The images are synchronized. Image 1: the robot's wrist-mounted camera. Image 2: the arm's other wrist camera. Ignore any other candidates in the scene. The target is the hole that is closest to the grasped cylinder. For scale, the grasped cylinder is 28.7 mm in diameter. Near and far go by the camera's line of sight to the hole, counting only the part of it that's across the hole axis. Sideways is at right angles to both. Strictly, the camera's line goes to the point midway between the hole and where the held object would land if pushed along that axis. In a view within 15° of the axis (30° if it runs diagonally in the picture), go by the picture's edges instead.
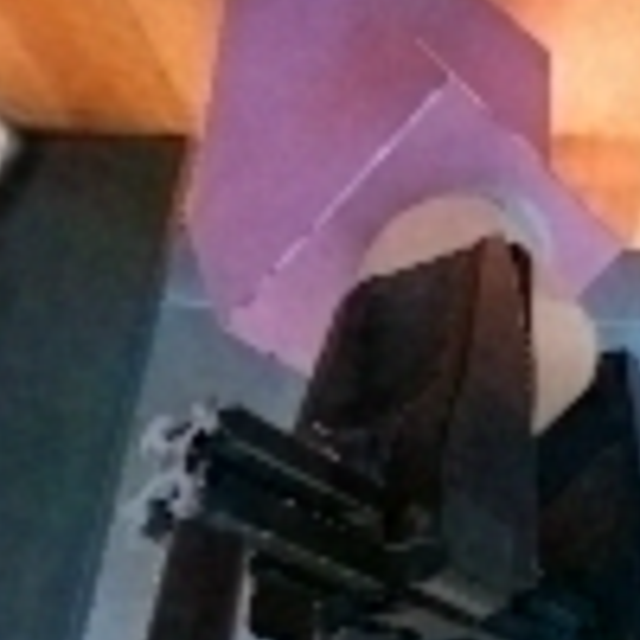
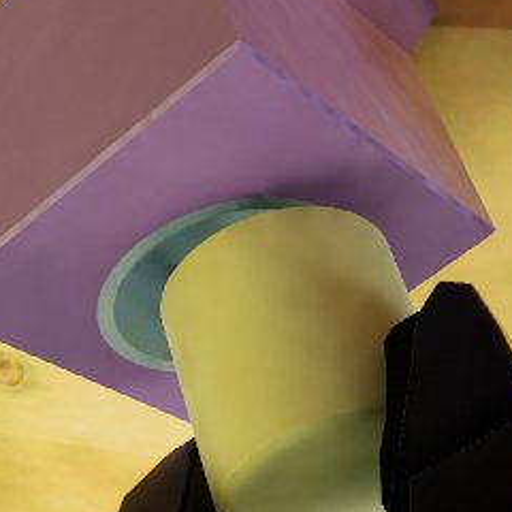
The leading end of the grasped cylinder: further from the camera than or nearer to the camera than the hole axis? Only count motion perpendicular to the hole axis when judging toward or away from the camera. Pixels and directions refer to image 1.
Nearer
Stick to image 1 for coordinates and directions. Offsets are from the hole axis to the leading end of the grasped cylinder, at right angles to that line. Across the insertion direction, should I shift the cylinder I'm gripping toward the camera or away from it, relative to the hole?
I should shift it away from the camera.
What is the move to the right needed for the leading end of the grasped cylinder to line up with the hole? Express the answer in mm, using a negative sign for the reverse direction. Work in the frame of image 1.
3
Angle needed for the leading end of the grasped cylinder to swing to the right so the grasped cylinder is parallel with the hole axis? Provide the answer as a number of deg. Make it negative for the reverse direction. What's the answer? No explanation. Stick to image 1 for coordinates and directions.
-1
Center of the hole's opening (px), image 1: (464, 273)
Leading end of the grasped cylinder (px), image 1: (444, 273)
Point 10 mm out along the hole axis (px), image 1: (486, 303)
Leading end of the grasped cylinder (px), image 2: (276, 288)
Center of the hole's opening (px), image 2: (229, 290)
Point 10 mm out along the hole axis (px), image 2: (250, 353)
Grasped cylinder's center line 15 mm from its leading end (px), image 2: (310, 386)
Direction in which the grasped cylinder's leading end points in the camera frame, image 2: [-0.23, -0.77, 0.60]
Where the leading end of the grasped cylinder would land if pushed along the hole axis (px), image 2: (264, 256)
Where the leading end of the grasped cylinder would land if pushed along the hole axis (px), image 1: (434, 258)
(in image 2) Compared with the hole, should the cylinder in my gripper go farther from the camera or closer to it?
It should go farther from the camera.
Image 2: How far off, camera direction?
4 mm too close to the camera.
